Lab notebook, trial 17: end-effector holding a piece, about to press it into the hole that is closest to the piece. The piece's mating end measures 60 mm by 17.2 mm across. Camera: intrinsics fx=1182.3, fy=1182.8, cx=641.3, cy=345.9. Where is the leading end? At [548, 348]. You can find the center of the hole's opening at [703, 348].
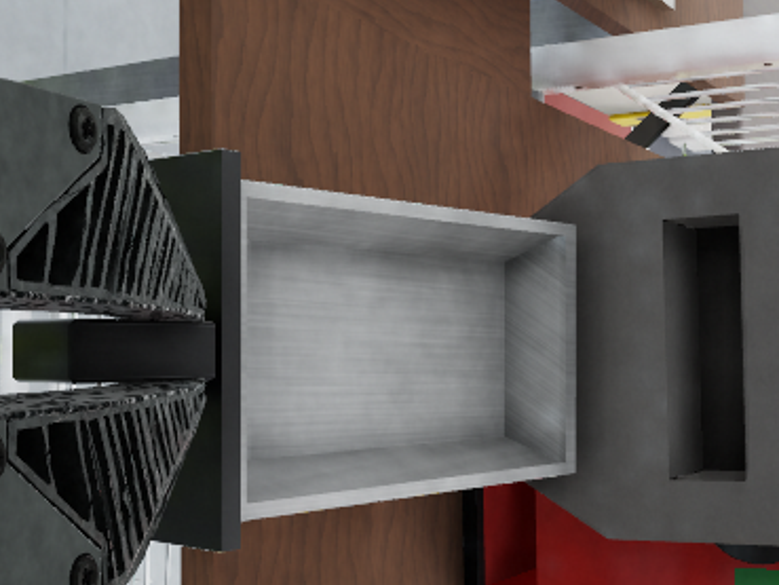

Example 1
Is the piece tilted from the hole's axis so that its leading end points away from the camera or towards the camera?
towards
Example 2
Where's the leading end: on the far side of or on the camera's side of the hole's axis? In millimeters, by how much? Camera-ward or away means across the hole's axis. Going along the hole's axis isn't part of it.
far side, 39.1 mm
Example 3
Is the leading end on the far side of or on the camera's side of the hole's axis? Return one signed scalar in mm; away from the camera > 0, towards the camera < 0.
39.1
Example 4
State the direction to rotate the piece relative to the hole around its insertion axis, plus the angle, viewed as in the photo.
counterclockwise, 2°
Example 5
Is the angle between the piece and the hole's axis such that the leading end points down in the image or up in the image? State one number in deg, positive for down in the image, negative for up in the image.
0
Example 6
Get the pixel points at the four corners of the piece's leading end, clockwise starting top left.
[522, 228], [576, 224], [576, 473], [521, 469]
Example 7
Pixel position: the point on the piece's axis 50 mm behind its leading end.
[397, 349]
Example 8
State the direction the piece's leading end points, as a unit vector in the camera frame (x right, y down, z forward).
[0.57, 0.00, 0.82]
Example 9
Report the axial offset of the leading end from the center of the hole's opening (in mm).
3.8 mm
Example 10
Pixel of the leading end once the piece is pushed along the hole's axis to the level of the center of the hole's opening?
[555, 348]
